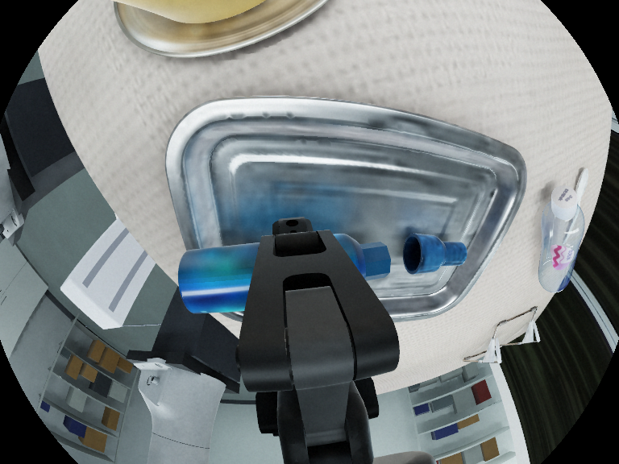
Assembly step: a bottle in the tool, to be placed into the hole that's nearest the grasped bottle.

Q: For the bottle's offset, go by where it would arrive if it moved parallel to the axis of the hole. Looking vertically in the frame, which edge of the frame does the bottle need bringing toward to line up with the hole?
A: The top edge
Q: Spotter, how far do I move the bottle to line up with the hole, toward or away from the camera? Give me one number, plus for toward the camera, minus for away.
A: -5 mm
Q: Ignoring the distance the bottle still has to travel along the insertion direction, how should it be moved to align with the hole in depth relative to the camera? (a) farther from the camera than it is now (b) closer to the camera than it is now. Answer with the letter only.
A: a
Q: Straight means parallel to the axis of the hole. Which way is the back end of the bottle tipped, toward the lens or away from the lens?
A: Toward the lens
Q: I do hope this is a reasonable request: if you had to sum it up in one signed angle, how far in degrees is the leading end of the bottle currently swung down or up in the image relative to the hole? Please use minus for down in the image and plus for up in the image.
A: +9°
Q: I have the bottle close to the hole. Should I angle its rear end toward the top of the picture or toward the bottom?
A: Top
